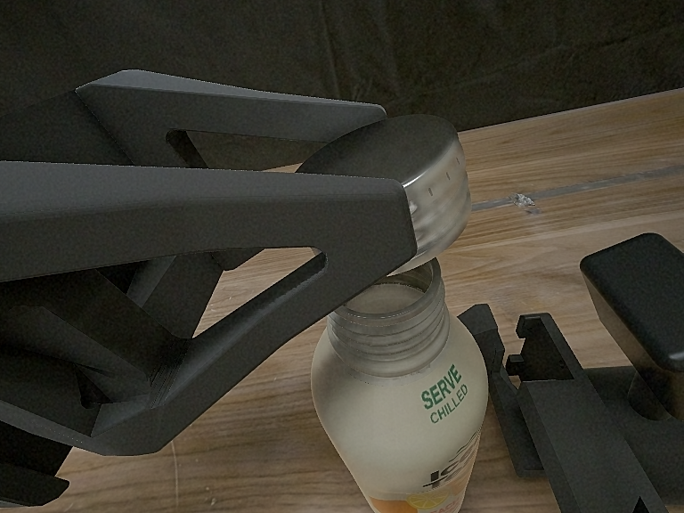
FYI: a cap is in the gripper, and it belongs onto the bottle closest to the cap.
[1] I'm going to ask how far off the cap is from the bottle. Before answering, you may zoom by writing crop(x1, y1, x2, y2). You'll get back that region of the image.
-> crop(250, 100, 570, 420)
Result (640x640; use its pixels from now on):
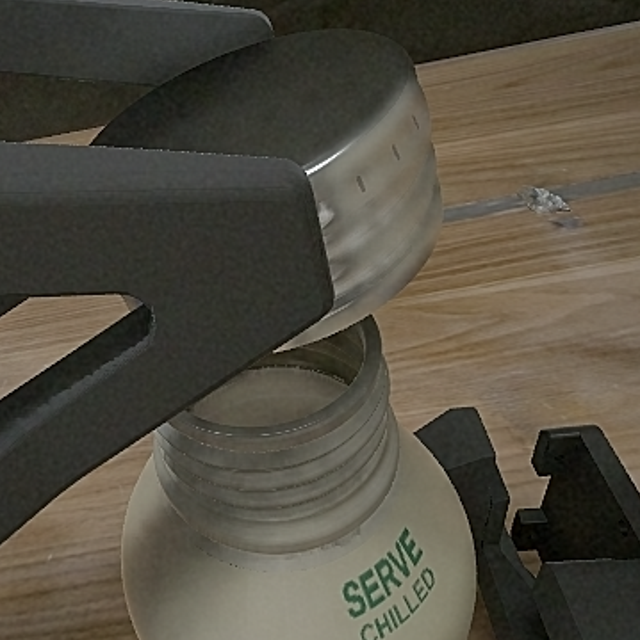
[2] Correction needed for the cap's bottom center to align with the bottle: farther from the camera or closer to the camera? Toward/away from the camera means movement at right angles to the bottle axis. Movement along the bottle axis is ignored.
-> Closer
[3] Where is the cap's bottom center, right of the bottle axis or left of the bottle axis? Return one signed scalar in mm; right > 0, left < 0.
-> 4
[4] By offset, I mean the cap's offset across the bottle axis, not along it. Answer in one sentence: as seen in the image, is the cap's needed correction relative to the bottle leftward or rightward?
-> Its needed correction is leftward.
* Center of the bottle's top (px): (256, 341)
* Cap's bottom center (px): (271, 238)
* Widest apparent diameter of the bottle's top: 244 px
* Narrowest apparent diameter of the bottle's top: 169 px
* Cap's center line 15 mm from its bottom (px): (231, 128)
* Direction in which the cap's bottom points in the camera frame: [0.37, 0.70, 0.61]
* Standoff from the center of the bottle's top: 16 mm
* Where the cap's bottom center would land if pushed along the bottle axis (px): (283, 334)
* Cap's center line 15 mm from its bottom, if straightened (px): (257, 121)
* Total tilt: 11°
